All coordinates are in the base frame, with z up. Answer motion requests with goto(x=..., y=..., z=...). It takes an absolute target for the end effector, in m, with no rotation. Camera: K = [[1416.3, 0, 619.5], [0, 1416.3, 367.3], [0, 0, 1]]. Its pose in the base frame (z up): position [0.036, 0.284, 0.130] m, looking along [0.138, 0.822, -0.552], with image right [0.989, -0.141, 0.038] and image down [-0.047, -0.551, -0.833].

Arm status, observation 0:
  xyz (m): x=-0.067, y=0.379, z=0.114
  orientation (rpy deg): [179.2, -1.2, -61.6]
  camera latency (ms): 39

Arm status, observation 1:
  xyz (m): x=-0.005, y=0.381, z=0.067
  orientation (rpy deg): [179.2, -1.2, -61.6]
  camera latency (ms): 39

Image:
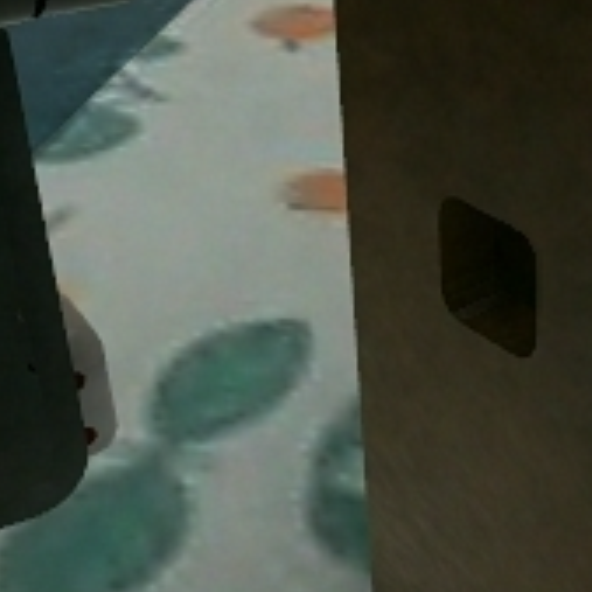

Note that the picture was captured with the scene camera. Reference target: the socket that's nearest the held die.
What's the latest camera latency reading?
39 ms

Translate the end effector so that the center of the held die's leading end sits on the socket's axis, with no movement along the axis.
goto(x=0.000, y=0.375, z=0.064)

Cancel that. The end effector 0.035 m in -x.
goto(x=-0.040, y=0.381, z=0.067)

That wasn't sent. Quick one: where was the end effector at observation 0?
x=-0.067, y=0.379, z=0.114
